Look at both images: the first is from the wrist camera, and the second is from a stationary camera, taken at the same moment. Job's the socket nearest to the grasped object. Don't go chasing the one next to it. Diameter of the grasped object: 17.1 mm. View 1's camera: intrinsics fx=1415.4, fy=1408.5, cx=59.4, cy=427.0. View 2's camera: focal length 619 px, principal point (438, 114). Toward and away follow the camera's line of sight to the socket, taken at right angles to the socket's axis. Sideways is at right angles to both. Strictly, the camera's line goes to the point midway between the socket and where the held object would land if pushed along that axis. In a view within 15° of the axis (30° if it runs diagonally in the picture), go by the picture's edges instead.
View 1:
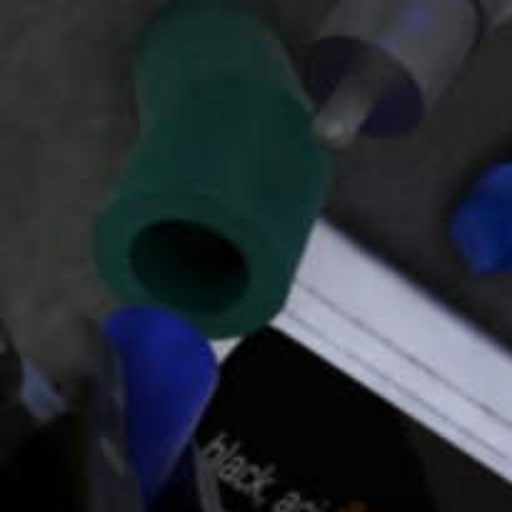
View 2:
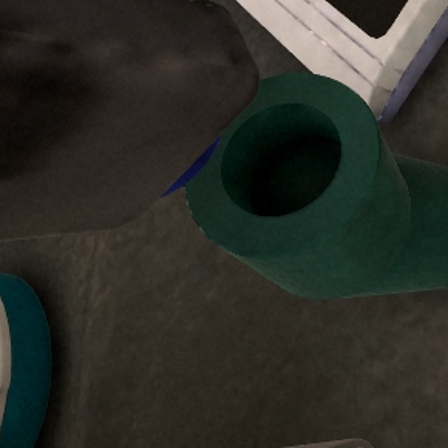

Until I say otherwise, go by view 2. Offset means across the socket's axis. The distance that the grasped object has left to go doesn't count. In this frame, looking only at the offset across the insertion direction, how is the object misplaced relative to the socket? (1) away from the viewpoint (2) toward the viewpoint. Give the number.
2
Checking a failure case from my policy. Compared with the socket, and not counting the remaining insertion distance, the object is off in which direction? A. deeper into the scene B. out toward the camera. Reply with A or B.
B
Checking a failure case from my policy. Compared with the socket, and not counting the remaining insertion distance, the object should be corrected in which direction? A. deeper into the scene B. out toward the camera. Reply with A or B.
A
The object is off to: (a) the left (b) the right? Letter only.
a
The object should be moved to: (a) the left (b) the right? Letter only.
b
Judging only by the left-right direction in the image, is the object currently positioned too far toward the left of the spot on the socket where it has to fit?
Yes
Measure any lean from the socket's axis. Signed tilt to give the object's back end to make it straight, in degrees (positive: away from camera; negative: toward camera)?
+5.9°
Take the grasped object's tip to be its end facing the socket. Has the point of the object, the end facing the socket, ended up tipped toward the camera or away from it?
Away from it
